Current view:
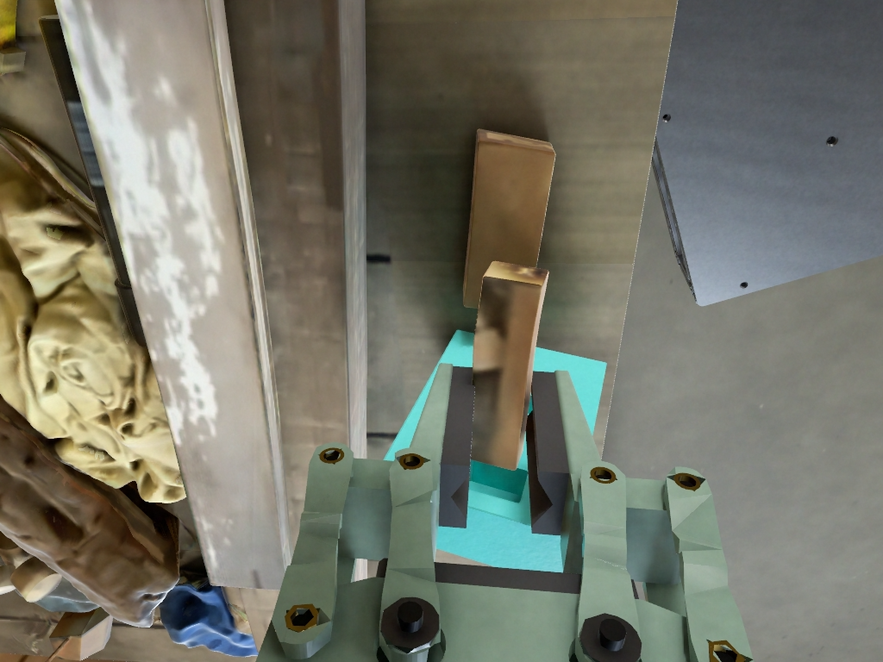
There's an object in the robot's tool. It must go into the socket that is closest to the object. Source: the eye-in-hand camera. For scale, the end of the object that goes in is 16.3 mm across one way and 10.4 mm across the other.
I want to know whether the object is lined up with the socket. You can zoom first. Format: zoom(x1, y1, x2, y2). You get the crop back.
zoom(330, 280, 650, 600)
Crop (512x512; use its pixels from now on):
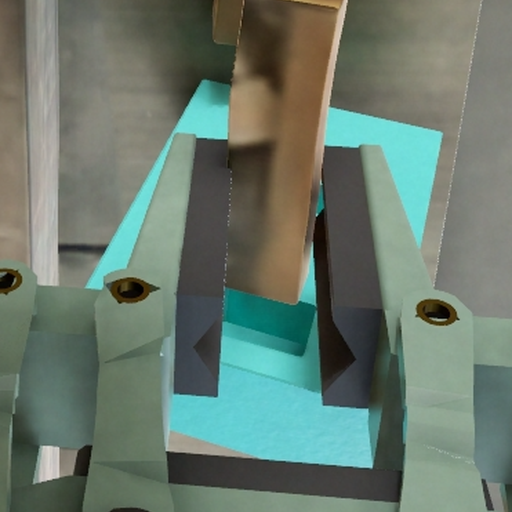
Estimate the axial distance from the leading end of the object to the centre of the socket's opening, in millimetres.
13.8 mm
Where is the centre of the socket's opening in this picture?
(262, 317)
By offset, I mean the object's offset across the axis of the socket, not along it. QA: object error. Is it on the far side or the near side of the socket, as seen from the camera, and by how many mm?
Near side, 2.7 mm
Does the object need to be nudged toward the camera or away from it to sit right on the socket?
Away from it
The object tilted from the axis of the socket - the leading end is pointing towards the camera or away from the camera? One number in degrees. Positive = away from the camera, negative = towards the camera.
0
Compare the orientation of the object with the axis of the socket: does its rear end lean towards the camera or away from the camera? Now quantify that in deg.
0°
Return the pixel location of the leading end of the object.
(266, 282)
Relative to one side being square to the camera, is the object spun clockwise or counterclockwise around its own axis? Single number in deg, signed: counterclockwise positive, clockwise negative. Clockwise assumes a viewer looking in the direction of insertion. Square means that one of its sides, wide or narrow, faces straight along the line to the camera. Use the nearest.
-13
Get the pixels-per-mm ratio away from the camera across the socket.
3.4
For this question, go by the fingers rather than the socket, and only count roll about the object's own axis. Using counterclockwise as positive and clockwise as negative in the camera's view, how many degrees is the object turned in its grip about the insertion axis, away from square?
-16°
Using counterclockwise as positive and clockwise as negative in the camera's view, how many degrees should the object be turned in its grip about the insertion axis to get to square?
+16°
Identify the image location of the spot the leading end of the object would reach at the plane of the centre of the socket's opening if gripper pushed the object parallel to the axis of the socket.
(260, 326)
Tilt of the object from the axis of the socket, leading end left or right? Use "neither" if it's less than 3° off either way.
neither
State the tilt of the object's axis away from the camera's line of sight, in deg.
45°
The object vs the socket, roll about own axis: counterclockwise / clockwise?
Clockwise
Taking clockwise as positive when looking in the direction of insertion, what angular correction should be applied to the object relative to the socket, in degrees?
-2°
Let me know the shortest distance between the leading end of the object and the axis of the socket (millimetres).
2.7 mm
